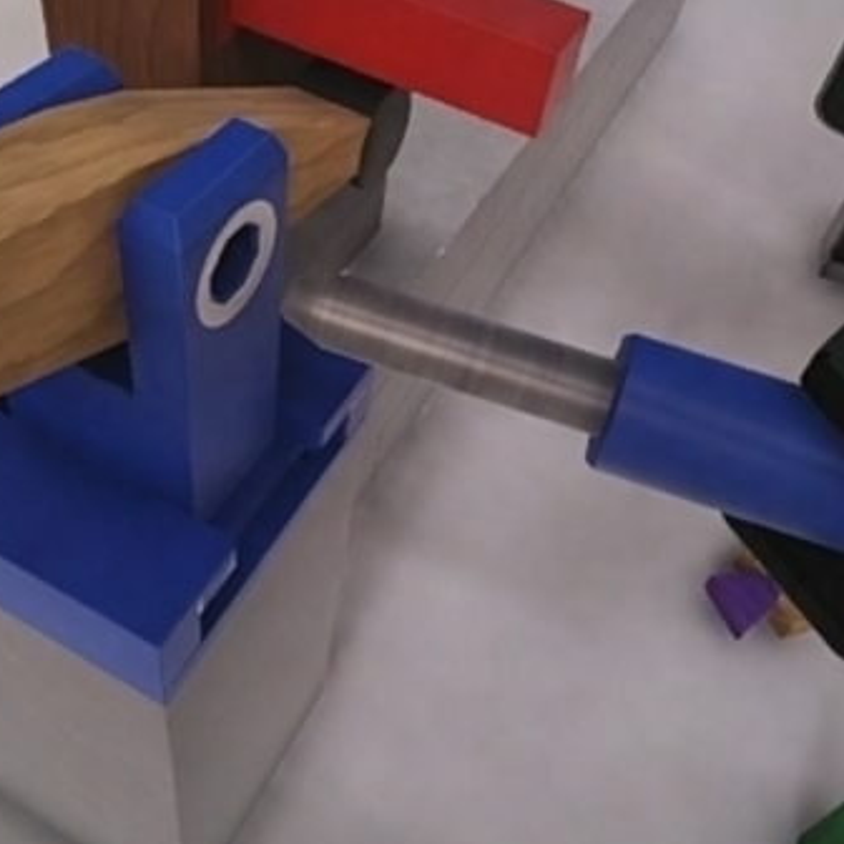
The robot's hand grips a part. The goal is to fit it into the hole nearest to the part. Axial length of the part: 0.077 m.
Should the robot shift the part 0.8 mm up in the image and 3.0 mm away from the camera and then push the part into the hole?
Not yet. Swing the part's rear end 8° down in the image and 8° toward the camera, pivoting on its leading end. Then make that move, and guide it straight in.
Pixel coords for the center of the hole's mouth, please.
(237,263)
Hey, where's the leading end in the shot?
(288,296)
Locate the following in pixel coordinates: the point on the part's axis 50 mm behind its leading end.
(761,448)
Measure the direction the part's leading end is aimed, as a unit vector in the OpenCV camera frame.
[-0.95, -0.30, 0.09]
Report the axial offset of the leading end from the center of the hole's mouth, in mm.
8.0 mm
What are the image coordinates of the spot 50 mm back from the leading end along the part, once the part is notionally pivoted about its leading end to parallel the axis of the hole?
(750,520)
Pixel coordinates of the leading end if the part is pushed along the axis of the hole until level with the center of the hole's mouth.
(224,265)
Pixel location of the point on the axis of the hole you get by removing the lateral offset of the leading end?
(300,294)
